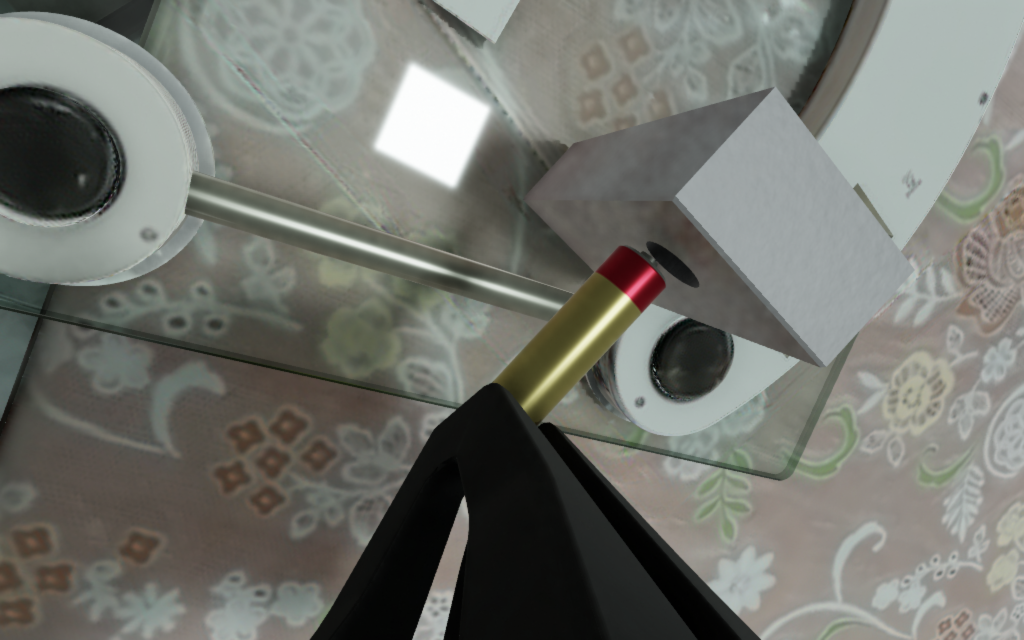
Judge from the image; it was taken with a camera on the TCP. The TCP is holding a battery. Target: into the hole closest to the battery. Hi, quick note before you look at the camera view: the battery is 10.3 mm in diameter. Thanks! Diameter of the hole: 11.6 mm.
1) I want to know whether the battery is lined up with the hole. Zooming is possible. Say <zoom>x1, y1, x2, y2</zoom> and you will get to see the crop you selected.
<zoom>510, 120, 830, 440</zoom>
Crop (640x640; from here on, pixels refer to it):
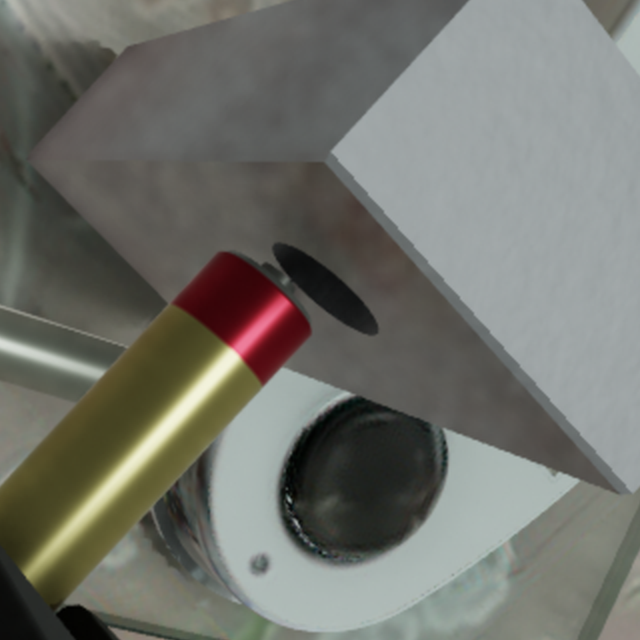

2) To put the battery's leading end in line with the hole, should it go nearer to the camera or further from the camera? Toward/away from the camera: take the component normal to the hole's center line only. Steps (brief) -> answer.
Leading end at (279, 276), hole at (324, 289)
Gap along the axis ≈ 2.8 mm
Pushed straight in, it lands at (302, 251)
Its miss has a component of 14.2 px nearer to the camera
Scale that way ≈ 3.07 px/mm
Offset = 14.2 / 3.07 = 4.6 mm
Final answer: further

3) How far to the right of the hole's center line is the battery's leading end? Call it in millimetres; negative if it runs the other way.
-3.5

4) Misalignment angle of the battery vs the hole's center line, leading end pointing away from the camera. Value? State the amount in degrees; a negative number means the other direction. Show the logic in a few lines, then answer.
If it were straight, the battery would be seen about 77° from end-on
It's seen about 78° from end-on
Its tail end leans 78 - 77 = 1° further from the camera, so its leading end points nearer to the camera
Final answer: -1

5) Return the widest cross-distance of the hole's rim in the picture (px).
136 px

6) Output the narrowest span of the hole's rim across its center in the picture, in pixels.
34 px

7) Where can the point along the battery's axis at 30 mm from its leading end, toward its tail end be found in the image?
(30, 545)

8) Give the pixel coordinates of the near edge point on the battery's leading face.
(287, 266)

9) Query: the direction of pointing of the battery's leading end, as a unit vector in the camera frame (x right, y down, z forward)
[0.68, -0.73, -0.01]

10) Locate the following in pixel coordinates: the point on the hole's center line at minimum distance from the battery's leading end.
(302, 313)

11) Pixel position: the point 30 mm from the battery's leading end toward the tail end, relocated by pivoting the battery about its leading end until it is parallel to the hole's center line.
(31, 546)
